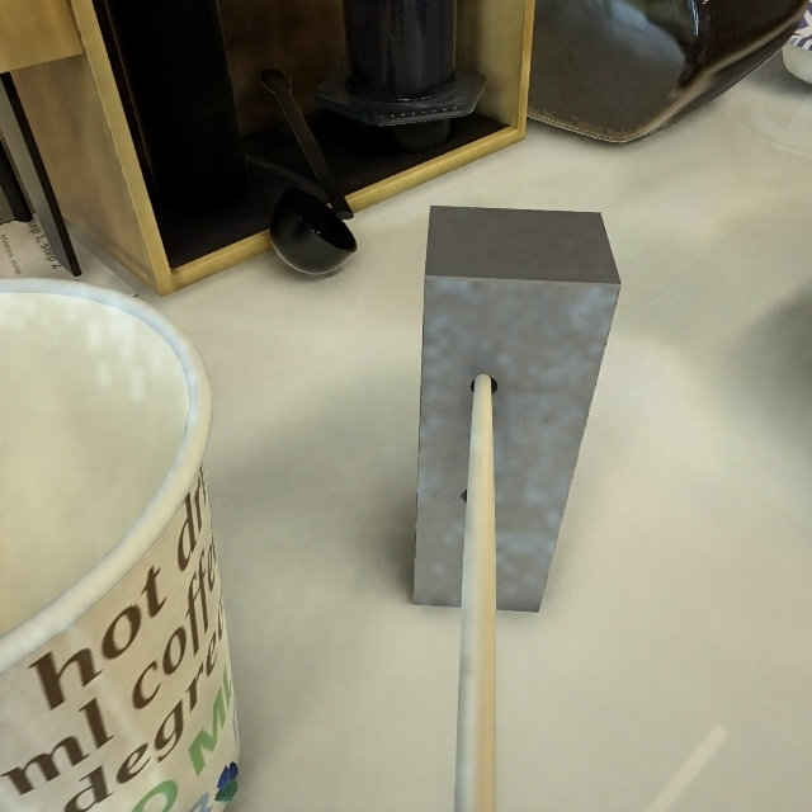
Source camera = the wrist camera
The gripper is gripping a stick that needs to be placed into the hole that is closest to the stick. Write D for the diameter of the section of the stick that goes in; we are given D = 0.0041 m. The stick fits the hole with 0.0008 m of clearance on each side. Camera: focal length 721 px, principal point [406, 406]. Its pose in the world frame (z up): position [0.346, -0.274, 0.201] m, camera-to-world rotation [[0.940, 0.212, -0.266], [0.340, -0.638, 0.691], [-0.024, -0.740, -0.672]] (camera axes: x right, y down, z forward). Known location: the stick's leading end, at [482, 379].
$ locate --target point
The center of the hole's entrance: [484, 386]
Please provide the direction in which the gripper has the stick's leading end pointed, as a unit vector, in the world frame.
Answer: [-0.25, 0.97, -0.01]
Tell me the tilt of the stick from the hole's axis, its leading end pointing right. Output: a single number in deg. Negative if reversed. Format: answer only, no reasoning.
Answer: 1.6
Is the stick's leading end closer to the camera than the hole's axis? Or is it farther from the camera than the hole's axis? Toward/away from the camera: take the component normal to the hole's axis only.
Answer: Closer
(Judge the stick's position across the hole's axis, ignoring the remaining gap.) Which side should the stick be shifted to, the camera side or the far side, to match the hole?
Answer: The far side, 2 mm.
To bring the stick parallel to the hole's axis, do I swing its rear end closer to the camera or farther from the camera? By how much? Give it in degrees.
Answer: Farther, 0.9°
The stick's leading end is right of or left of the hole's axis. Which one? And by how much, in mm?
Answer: 0 mm
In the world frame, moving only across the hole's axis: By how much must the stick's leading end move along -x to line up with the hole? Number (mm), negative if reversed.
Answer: 0
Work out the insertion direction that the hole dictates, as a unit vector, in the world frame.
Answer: [-0.28, 0.96, 0.00]
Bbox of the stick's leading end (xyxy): [474, 373, 490, 385]
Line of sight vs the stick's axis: 39.3°
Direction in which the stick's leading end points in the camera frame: [0.09, -0.66, 0.75]
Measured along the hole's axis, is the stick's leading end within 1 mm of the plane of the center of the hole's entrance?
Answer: Yes
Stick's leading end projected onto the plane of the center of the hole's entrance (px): [482, 378]
